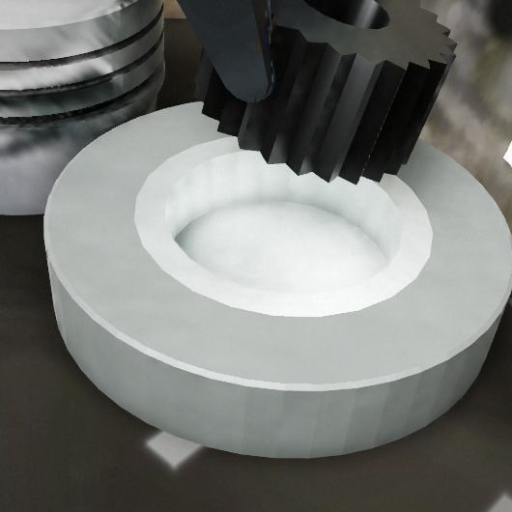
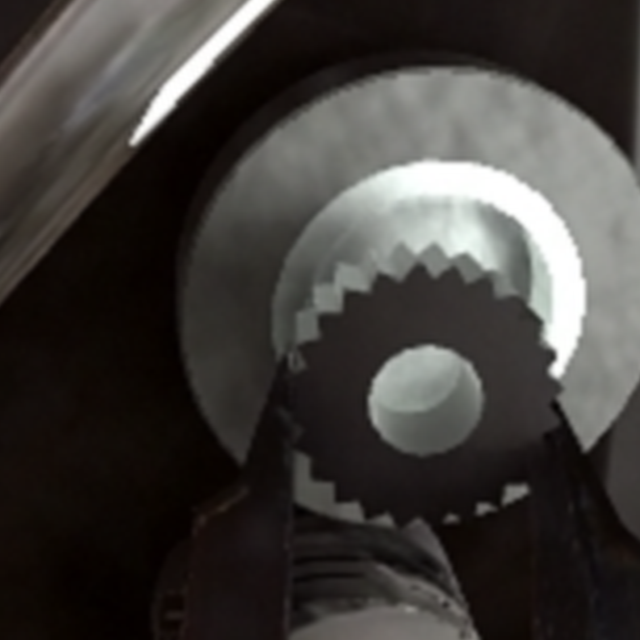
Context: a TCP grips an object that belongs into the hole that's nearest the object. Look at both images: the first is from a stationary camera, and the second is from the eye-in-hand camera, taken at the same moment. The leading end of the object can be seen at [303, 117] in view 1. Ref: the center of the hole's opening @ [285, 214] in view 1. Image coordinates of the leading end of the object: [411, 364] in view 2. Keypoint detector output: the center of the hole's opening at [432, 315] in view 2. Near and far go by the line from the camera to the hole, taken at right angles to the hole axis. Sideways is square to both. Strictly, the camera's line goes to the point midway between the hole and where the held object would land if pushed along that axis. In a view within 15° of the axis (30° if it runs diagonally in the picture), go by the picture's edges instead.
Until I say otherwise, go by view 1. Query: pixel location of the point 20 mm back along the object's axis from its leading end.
[342, 6]
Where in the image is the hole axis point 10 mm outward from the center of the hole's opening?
[291, 167]
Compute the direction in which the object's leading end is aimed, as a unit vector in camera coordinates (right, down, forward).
[-0.31, 0.68, 0.66]
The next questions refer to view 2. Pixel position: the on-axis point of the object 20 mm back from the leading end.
[426, 400]
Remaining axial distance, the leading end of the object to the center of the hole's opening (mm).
15.9 mm
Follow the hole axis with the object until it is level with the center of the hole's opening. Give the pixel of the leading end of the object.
[390, 325]
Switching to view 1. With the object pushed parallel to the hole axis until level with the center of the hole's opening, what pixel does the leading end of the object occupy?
[294, 193]
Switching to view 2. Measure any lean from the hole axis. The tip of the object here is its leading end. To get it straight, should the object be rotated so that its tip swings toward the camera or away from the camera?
Toward the camera
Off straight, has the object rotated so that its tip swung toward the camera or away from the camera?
Away from the camera
